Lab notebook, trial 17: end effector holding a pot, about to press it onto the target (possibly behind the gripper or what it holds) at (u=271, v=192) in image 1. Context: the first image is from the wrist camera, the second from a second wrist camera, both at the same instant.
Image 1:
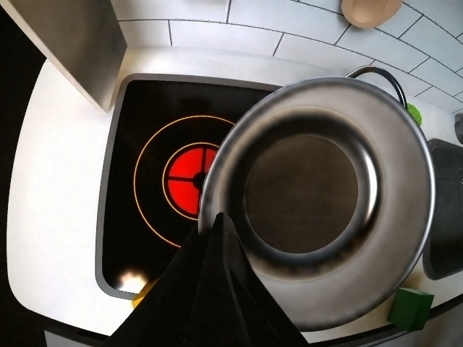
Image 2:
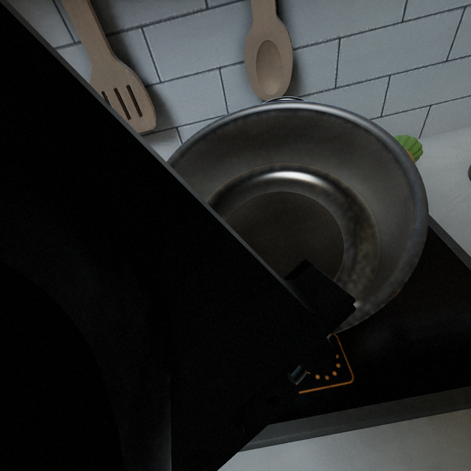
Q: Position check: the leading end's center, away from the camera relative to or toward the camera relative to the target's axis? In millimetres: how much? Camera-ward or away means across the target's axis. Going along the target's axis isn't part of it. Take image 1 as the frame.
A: Away, 8 mm
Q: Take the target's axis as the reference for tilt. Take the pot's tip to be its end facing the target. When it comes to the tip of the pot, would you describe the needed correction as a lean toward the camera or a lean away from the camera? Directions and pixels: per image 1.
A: Toward
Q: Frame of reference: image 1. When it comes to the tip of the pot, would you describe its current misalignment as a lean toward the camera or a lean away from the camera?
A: Away
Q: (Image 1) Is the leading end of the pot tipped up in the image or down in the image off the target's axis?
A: Up
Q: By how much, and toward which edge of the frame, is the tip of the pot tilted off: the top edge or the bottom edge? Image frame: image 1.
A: 14° toward the top edge
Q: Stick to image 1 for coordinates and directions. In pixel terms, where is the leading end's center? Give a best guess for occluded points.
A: [306, 197]
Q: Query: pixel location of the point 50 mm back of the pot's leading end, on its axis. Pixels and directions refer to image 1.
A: [342, 220]
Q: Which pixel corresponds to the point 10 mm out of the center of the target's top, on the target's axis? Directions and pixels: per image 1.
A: [275, 191]
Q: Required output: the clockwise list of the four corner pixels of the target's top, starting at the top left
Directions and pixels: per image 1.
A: [128, 79], [386, 116], [387, 287], [102, 287]
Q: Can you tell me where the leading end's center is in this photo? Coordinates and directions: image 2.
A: [277, 243]
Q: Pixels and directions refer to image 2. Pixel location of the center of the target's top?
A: [265, 276]
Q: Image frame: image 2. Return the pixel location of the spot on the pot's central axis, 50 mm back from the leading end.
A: [270, 198]
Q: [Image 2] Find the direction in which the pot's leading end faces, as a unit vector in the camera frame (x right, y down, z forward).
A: [0.21, 0.43, 0.88]
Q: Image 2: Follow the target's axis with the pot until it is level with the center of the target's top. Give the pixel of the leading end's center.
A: [281, 280]
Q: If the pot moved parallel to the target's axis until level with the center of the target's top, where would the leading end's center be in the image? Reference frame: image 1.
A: [284, 201]
